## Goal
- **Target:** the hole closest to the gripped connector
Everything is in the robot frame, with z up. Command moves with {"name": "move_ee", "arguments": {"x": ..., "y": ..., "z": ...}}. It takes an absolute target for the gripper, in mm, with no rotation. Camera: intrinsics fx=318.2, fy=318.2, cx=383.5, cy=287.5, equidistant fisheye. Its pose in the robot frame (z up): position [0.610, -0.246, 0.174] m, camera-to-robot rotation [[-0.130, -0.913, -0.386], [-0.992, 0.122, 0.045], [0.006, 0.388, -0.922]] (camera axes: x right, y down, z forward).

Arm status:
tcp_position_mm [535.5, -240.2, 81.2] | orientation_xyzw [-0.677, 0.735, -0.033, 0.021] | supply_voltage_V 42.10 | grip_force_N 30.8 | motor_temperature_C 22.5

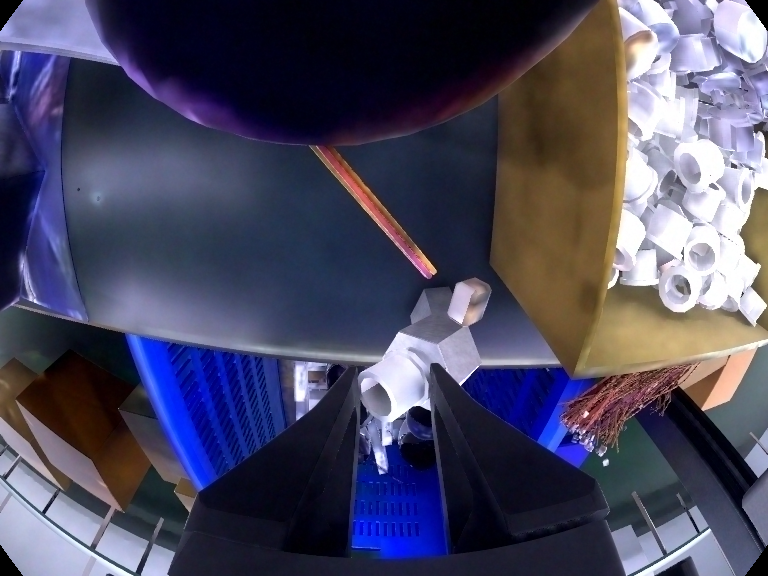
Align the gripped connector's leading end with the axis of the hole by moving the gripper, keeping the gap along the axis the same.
{"name": "move_ee", "arguments": {"x": 526.2, "y": -232.5, "z": 76.6}}
